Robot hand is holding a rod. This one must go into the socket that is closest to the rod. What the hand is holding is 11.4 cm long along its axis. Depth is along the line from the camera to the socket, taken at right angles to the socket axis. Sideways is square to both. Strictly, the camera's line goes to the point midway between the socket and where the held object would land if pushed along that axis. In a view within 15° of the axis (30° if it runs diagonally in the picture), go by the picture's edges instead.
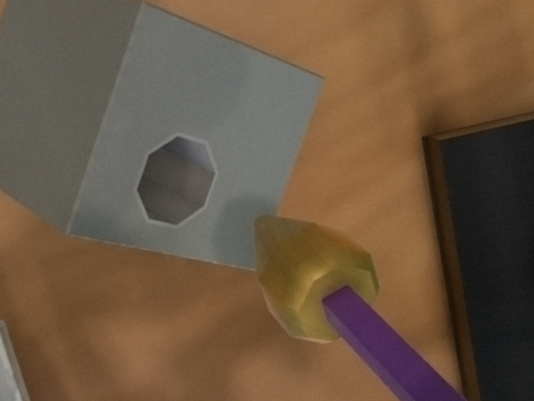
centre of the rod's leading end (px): [262, 224]
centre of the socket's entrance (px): [177, 181]
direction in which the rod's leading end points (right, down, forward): [-0.41, -0.41, 0.81]
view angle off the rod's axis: 37°
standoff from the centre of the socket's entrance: 21 mm
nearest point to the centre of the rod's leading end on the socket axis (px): [260, 222]
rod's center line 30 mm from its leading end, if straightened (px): [423, 304]
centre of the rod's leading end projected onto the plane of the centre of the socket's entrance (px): [179, 183]
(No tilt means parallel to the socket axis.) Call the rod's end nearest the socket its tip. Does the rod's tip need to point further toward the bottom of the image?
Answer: Yes
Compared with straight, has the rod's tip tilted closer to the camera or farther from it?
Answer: Farther from the camera.
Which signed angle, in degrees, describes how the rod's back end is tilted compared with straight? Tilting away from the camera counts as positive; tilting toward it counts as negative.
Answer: -9°
